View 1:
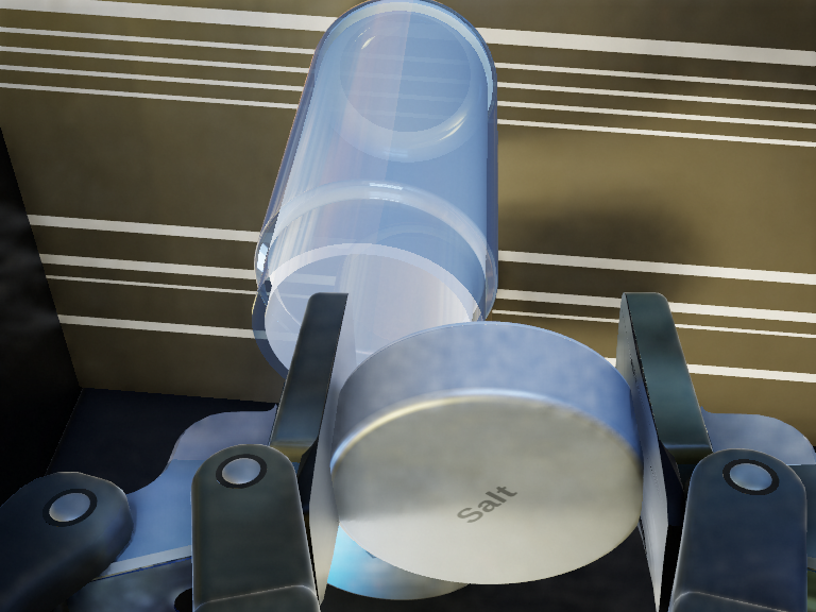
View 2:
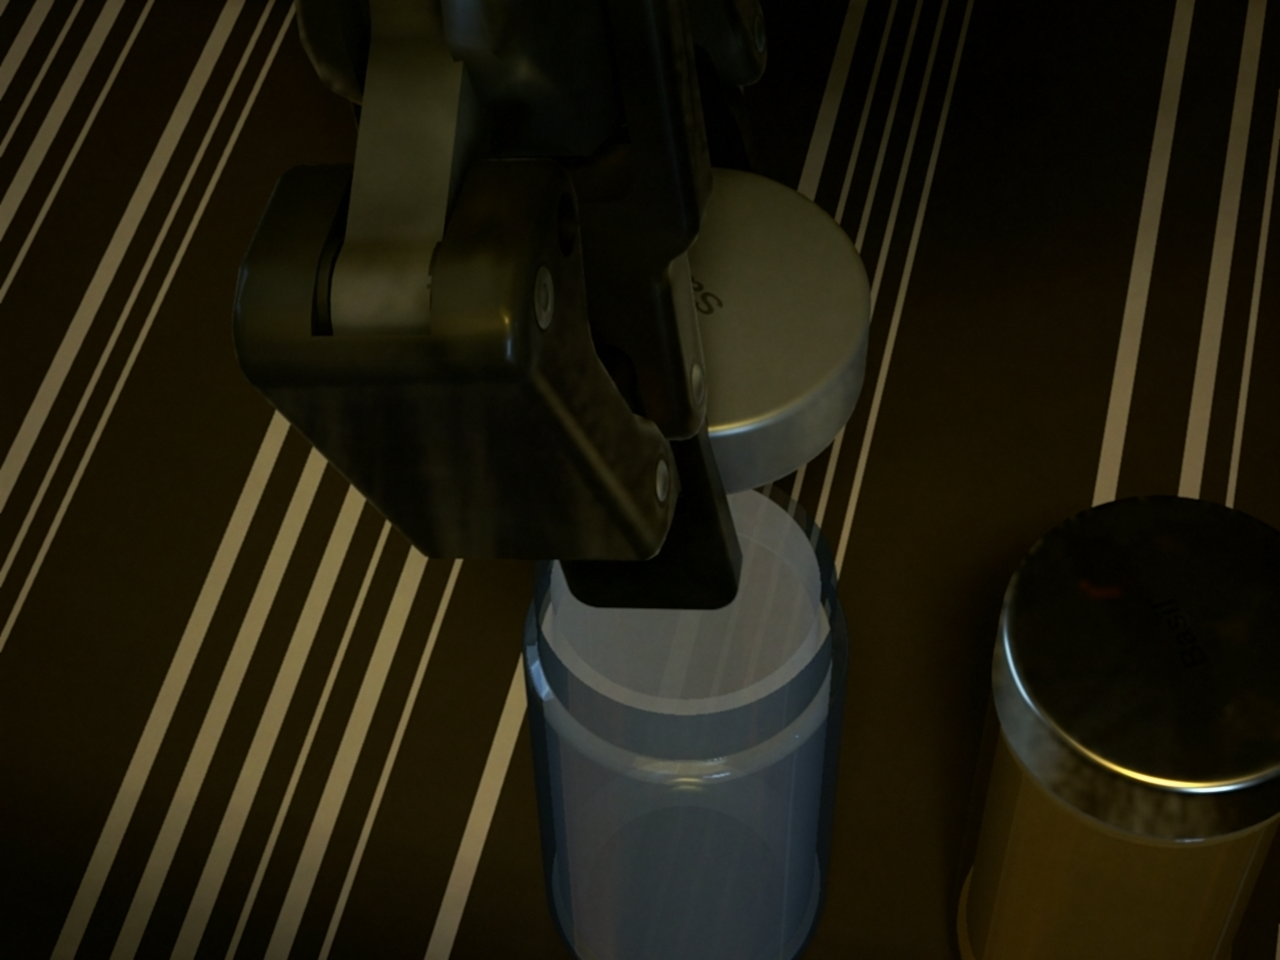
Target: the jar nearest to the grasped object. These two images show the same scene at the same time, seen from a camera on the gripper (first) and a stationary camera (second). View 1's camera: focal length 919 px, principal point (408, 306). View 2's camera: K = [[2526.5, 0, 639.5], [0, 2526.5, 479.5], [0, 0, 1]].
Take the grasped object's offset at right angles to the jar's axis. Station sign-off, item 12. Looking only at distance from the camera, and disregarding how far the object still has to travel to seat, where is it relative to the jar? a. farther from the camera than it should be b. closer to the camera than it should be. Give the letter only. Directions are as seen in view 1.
b
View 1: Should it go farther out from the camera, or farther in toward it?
Farther out from the camera, 3.9 mm.
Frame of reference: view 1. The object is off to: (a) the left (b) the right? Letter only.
b
